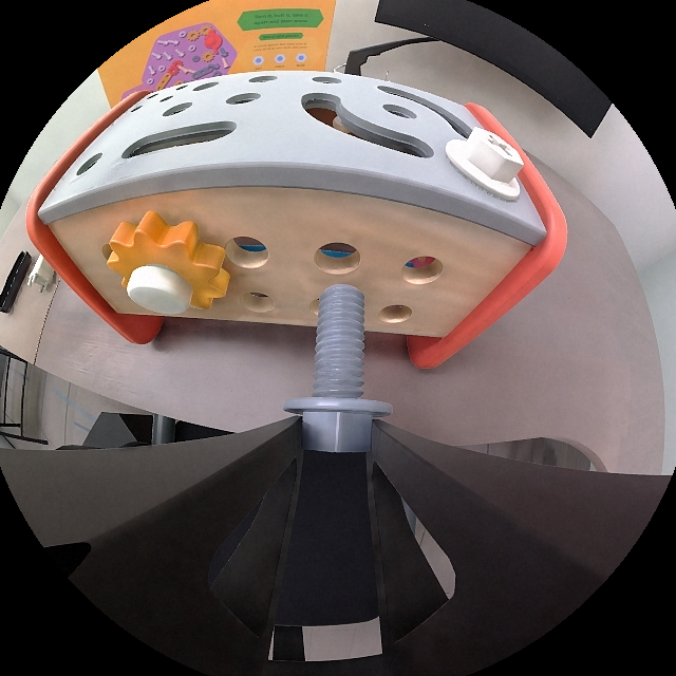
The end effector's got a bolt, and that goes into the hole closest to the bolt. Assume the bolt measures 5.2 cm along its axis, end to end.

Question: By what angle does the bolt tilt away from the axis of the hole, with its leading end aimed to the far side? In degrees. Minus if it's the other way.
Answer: -5
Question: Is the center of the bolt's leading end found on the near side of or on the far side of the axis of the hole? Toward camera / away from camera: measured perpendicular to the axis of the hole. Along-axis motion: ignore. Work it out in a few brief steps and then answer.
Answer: Leading end at (343, 293), hole at (337, 259)
Gap along the axis ≈ 14.0 mm
Pushed straight in, it lands at (343, 265)
Its miss has a component of 5.7 px to the far side
Scale that way ≈ 1.79 px/mm
Offset = 5.7 / 1.79 = 3.2 mm
Answer: far side
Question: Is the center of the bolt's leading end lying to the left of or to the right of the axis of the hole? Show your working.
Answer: Leading end at (343, 293), hole at (337, 259)
Gap along the axis ≈ 14.0 mm
Pushed straight in, it lands at (343, 265)
Its miss has a component of 6.4 px right
Scale that way ≈ 2.62 px/mm
Offset = 6.4 / 2.62 = 2.4 mm
Answer: right
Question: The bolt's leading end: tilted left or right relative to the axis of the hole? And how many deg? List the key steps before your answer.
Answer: Leading end at (343, 293)
50 mm back along its center line: (337, 442)
If it were straight, that would be at (341, 442)
The difference has a component of 4.5 px left
At about 3.51 px/mm, that's 4.5 / 3.51 = 1.3 mm
Its rear end leans asin(1.3 / 50) = 1° that way, so its leading end points right
Answer: 1° right
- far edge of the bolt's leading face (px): (343, 303)
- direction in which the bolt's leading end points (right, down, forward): [0.04, -0.93, 0.37]
